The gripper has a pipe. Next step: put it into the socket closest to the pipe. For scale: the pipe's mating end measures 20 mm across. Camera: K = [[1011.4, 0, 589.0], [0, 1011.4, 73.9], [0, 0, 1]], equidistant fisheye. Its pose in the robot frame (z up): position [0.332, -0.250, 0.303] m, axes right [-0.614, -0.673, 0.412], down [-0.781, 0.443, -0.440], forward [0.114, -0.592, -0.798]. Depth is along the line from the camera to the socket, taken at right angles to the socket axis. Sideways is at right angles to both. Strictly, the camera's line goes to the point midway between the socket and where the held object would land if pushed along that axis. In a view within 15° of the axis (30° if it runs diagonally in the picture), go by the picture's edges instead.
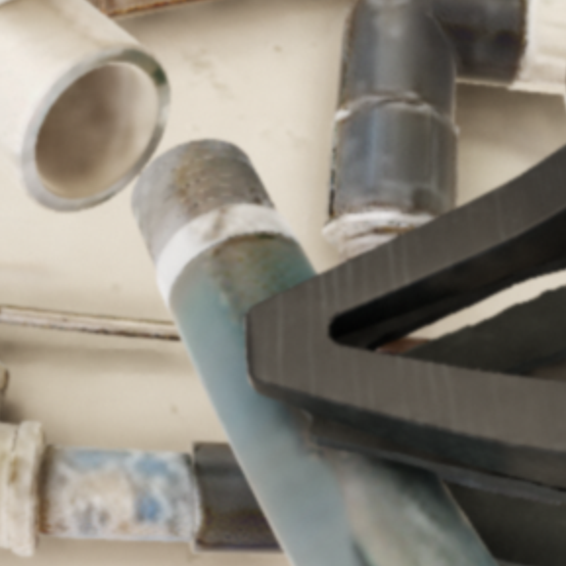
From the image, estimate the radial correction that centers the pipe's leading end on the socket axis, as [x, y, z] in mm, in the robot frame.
[5.0, 9.3, 14.1]

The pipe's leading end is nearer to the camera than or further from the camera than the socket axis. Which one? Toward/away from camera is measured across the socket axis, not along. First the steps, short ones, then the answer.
Leading end at [192, 188], socket at [98, 132]
Gap along the axis ≈ 6.4 mm
Pushed straight in, it lands at [166, 166]
Its miss has a component of 74.1 px further from the camera
Scale that way ≈ 4.26 px/mm
Offset = 74.1 / 4.26 = 17.4 mm
=> Further

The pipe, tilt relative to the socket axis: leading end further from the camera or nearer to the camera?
Further

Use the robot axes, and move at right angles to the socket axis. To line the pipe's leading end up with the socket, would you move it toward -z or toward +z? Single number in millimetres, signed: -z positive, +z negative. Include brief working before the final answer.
Move toward the bottom of the picture ≈ 2.9 mm, along [-0.28, 0.91, -0.30]
Move further from the camera ≈ -17.4 mm, along [-0.34, -0.38, -0.86]
z: 2.9 × -0.3 + -17.4 × -0.86 = 14.1 mm
=> -14.1

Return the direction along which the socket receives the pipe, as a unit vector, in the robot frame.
[0.90, 0.14, -0.41]

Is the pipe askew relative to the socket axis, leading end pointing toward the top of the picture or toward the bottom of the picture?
Up

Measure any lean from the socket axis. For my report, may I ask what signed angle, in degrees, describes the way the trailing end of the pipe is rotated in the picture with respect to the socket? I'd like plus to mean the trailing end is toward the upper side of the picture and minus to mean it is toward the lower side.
-19°

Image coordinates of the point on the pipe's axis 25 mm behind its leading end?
[251, 312]

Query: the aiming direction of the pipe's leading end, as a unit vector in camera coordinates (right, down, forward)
[-0.56, -0.61, 0.56]

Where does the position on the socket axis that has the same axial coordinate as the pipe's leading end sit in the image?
[124, 155]
